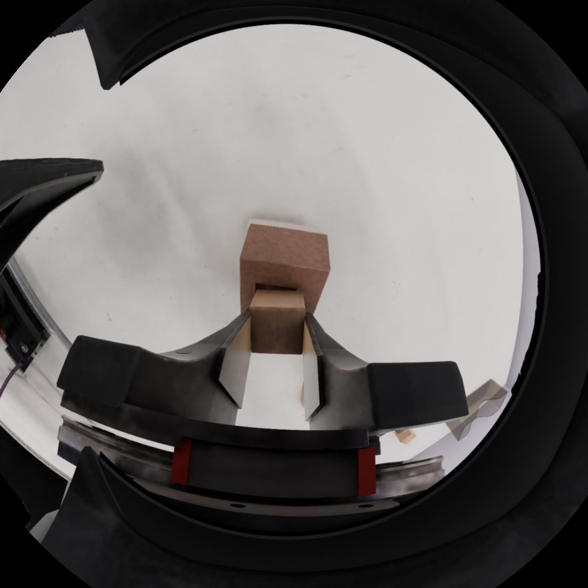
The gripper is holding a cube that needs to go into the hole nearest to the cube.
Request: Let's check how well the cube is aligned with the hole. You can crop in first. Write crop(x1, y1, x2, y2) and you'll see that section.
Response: crop(240, 270, 360, 390)
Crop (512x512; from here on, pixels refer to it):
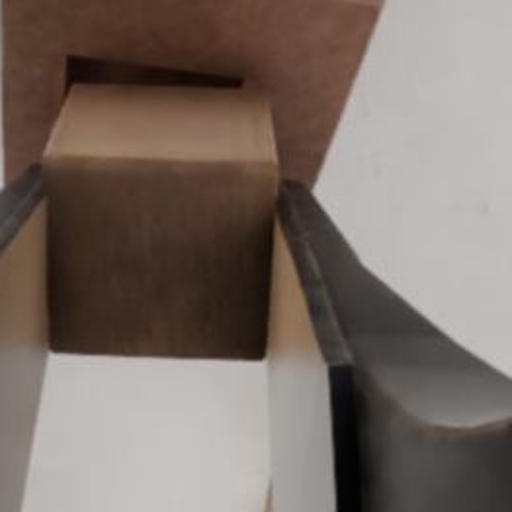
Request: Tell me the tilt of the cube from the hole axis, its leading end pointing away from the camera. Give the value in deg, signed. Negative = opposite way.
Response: 31
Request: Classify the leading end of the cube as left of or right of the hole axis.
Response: right
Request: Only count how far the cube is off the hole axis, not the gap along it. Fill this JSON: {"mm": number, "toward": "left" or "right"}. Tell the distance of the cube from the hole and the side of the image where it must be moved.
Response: {"mm": 3.8, "toward": "left"}
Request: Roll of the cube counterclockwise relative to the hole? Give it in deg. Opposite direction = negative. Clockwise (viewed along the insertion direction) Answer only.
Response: 7
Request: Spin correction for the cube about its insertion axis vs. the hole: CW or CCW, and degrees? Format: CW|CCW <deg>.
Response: CW 7
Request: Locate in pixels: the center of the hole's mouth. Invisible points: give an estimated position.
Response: (148, 130)
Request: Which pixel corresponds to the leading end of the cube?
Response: (167, 175)
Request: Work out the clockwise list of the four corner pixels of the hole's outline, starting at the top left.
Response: (54, 53), (262, 81), (229, 197), (50, 173)
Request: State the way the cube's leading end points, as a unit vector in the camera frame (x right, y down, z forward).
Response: [-0.01, -0.33, 0.94]
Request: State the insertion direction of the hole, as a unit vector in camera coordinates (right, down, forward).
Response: [0.04, -0.77, 0.64]
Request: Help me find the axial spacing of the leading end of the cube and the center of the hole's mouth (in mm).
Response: 8.8
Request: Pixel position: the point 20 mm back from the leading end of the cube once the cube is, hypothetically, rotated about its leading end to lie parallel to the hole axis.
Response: (156, 284)
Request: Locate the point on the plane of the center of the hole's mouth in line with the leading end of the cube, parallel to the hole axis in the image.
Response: (171, 131)
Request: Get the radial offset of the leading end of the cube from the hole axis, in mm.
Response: 3.8
